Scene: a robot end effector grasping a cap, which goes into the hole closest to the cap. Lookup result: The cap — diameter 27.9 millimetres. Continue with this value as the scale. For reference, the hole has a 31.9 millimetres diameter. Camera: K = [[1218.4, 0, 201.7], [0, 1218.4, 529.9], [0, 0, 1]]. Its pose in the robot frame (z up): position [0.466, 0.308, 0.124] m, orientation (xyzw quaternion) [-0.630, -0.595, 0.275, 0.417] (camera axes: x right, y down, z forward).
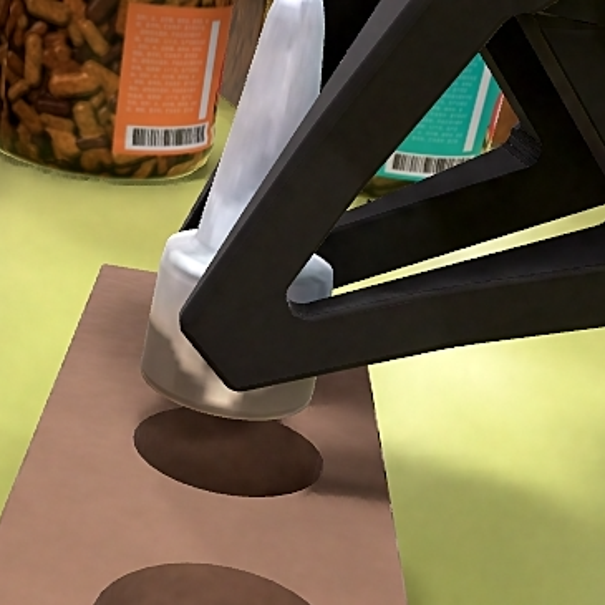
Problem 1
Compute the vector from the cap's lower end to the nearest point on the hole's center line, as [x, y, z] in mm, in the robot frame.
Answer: [0.0, 2.5, 0.0]
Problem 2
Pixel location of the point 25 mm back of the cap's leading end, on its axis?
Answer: (255, 231)
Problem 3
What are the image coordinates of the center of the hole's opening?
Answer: (228, 449)
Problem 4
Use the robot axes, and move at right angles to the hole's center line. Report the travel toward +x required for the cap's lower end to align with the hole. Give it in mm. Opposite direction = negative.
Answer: 0
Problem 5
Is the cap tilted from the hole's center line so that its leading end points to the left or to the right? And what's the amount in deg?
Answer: 1° left
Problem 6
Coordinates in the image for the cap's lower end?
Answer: (225, 383)
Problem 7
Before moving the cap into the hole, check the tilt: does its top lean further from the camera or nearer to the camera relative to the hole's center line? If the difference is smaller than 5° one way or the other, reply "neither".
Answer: neither
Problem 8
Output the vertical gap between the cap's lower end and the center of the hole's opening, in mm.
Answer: 12
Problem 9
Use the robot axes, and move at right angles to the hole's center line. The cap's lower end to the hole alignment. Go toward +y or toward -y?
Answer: +y
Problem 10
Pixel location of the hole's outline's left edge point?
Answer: (134, 432)
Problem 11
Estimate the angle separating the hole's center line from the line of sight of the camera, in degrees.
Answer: 64
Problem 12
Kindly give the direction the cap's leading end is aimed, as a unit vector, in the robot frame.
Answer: [0.01, -0.02, -1.00]
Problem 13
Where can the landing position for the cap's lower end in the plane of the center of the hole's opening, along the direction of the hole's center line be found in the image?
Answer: (214, 448)
